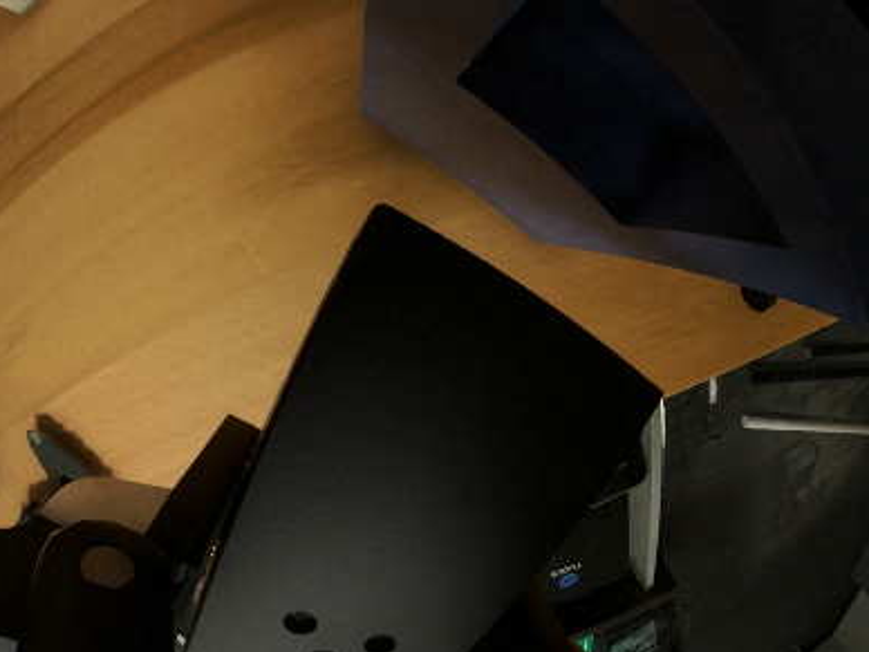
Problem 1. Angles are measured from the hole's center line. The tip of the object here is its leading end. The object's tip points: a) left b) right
a
